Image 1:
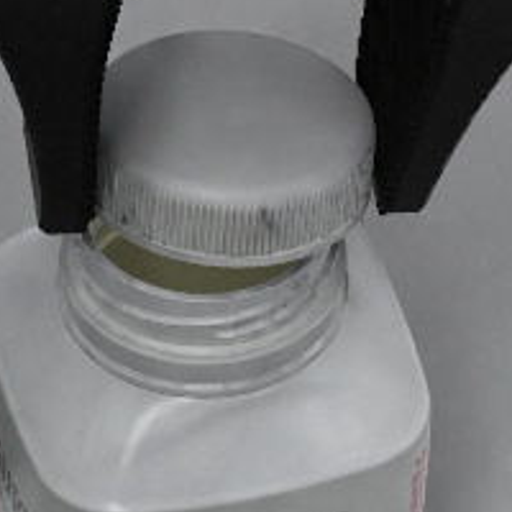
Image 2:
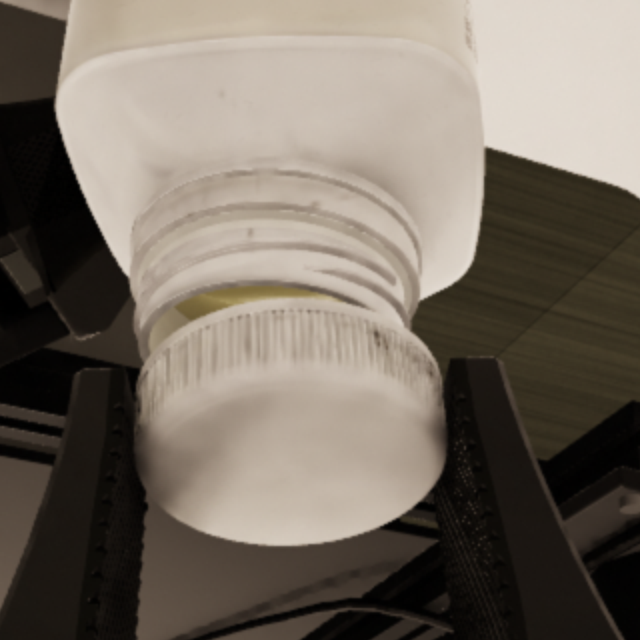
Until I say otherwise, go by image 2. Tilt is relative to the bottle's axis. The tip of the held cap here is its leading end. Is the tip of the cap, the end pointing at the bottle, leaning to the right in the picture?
No

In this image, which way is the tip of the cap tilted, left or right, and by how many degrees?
Left, 4 degrees

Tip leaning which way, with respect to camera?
Away from the camera.

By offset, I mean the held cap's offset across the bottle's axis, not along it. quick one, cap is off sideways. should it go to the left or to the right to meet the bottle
to the left

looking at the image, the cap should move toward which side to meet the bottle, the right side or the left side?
the left side

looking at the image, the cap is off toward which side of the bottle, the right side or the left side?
the right side
